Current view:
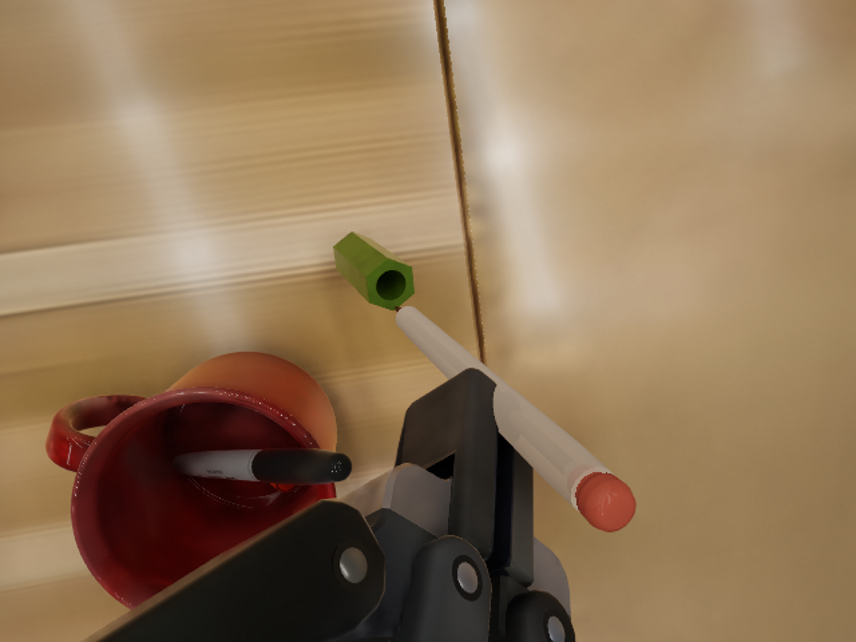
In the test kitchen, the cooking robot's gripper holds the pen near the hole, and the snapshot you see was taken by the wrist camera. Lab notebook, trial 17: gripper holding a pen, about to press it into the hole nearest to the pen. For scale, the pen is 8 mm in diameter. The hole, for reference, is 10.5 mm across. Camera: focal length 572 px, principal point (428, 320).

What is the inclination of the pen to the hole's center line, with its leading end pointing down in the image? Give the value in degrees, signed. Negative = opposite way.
6
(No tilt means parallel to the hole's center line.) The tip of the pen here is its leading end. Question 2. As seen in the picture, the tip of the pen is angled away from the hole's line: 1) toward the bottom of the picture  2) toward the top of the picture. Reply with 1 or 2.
1
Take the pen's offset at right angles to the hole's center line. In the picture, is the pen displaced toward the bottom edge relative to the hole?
Yes
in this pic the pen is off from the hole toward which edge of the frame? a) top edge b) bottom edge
b
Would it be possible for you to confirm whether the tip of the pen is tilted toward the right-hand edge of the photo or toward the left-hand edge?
It is tilted toward the right-hand edge.
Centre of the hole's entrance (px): (391, 285)
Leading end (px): (395, 307)
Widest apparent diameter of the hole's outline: 31 px
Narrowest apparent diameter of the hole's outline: 28 px
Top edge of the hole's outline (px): (390, 270)
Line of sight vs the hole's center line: 25 degrees
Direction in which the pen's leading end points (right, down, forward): [-0.29, -0.25, 0.92]
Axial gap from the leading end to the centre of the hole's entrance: 3 mm
